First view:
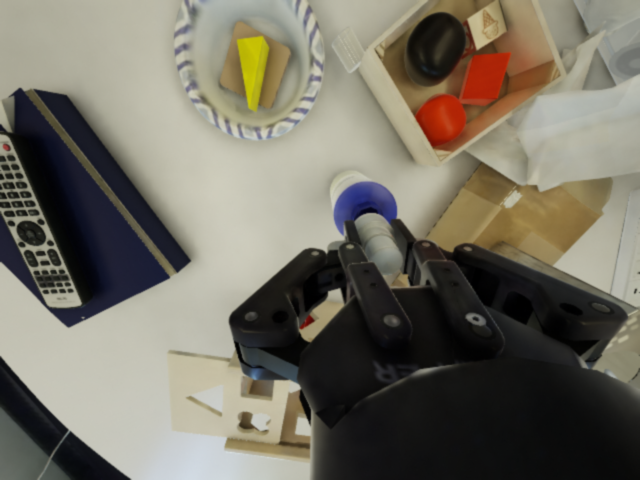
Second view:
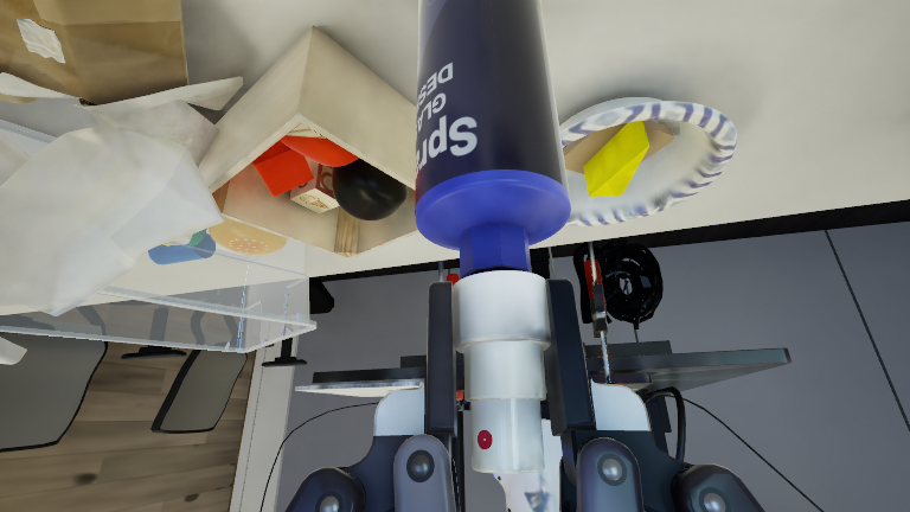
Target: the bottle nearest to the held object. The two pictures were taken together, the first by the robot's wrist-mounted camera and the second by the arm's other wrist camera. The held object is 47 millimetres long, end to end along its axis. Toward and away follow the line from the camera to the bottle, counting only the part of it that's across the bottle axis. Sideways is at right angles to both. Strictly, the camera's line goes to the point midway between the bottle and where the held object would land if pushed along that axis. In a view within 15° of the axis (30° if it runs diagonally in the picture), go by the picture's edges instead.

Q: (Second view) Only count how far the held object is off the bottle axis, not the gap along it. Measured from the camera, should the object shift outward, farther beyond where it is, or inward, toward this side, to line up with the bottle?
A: Outward
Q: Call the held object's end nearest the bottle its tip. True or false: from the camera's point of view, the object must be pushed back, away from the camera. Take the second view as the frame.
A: True
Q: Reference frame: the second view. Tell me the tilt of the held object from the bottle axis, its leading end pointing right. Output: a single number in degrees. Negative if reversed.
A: 0
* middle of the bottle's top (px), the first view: (369, 220)
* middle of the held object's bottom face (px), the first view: (369, 231)
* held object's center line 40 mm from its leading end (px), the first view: (382, 255)
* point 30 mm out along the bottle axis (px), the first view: (377, 233)
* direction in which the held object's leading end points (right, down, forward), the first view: [0.01, -0.36, 0.93]
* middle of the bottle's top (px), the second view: (496, 277)
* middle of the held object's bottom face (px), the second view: (499, 286)
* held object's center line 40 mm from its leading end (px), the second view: (508, 438)
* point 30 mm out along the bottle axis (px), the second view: (502, 377)
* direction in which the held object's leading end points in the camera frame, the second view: [-0.01, -0.92, 0.40]
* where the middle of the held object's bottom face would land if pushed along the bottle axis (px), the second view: (498, 269)
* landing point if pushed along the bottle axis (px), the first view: (368, 229)
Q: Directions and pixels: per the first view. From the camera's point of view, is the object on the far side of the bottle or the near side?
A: The far side
